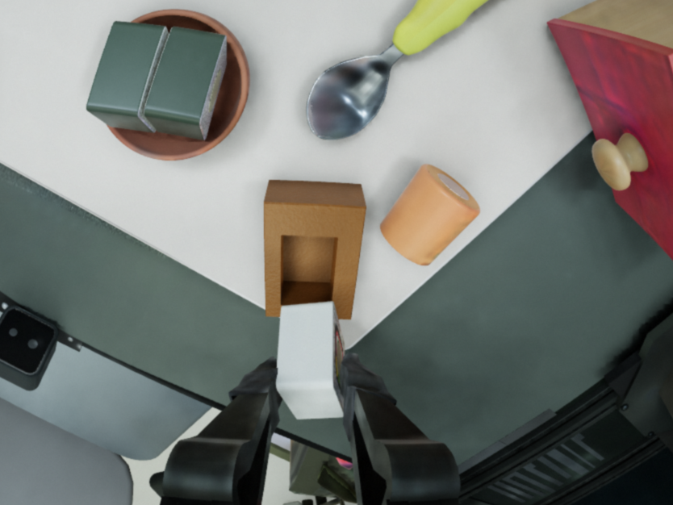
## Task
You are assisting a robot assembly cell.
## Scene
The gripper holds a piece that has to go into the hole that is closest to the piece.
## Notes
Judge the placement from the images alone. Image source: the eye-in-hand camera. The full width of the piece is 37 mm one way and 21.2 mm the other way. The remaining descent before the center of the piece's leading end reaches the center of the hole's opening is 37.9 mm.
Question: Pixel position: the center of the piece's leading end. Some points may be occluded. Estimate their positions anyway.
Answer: [315, 324]
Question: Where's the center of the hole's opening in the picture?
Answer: [307, 273]
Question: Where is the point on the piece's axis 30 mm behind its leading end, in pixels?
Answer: [313, 388]
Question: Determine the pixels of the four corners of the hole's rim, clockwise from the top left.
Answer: [280, 235], [338, 237], [331, 307], [280, 305]
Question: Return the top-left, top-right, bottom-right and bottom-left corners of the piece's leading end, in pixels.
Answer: [281, 303], [333, 298], [344, 342], [300, 345]
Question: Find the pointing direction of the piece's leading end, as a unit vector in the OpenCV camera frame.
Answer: [0.01, -0.87, 0.49]
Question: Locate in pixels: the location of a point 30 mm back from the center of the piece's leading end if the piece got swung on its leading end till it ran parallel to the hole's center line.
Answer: [315, 376]
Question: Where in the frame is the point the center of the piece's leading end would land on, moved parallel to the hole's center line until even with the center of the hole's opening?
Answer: [315, 274]
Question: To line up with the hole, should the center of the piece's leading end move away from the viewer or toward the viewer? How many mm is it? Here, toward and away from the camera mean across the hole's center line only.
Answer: Toward, 0.7 mm
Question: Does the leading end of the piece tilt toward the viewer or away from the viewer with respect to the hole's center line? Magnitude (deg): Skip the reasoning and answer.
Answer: Toward, 17°
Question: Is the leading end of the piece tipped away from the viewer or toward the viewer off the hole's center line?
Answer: Toward
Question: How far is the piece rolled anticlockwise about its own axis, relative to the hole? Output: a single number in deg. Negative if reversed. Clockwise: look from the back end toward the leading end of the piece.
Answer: +13
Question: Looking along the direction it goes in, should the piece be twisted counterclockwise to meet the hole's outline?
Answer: No.
